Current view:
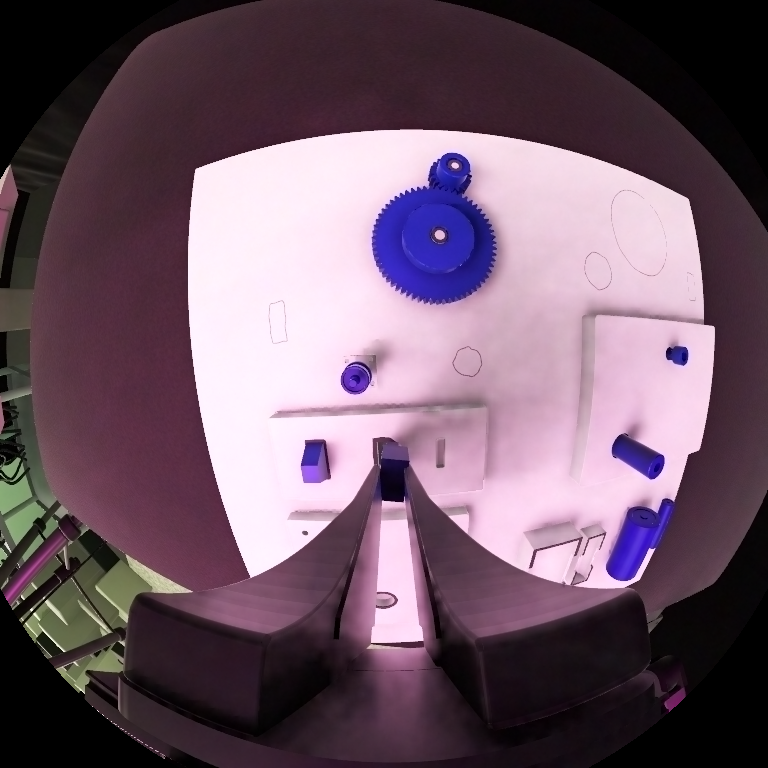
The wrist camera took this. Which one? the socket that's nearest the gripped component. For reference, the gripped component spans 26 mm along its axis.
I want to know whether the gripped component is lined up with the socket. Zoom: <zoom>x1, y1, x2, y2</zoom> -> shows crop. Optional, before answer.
<zoom>350, 400, 450, 500</zoom>
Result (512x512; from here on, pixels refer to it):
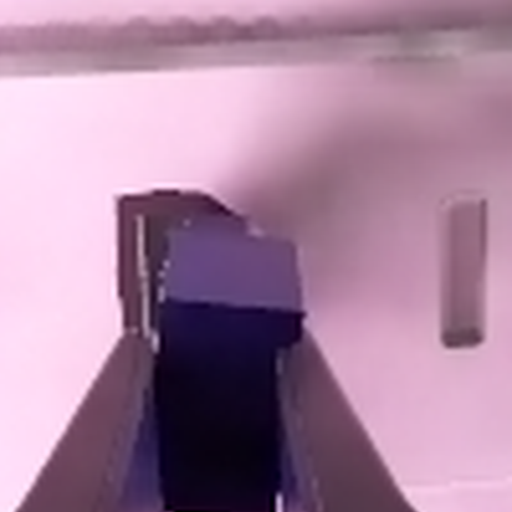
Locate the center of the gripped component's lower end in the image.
(220, 291)
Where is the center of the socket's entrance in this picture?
(188, 295)
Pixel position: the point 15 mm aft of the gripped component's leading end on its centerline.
(220, 357)
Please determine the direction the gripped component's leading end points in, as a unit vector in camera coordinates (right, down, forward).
[0.03, -0.17, 0.98]
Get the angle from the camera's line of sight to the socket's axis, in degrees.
25
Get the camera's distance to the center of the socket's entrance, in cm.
15.9 cm
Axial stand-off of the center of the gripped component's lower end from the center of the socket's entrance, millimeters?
3.6 mm
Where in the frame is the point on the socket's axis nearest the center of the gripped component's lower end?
(188, 310)
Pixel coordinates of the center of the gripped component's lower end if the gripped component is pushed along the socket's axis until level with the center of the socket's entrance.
(219, 276)
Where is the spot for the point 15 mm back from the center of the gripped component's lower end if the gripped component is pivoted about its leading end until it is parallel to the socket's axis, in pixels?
(223, 359)
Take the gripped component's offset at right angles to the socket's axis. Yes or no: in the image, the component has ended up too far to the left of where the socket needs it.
No
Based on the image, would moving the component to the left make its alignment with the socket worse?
No
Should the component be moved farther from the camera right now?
Yes
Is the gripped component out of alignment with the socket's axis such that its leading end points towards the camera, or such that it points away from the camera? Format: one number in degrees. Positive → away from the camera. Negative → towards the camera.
1
